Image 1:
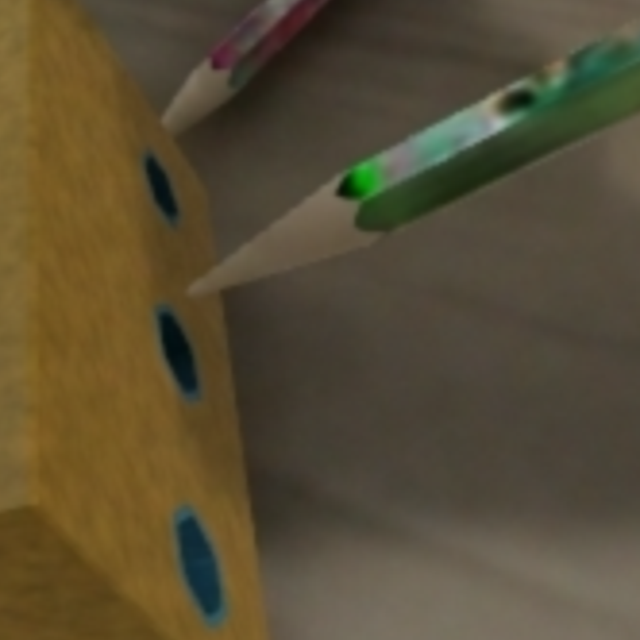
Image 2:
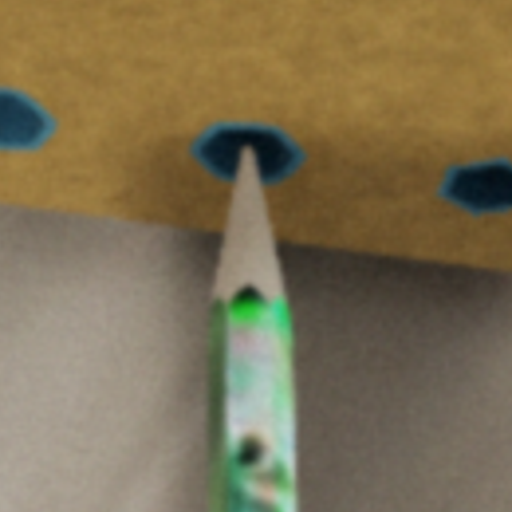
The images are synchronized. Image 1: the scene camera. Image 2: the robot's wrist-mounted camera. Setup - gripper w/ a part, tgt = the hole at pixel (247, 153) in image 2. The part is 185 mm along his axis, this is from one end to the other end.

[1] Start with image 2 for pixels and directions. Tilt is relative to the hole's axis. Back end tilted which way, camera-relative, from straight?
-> Toward the camera.

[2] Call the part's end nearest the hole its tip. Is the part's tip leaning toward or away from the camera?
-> It's leaning away from the camera.

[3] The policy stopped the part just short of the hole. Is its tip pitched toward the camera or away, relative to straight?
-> Its tip is pitched away from the camera.

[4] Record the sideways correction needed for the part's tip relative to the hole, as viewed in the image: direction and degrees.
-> Right, 5°

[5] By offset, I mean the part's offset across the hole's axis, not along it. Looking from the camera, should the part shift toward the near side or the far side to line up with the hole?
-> Far side
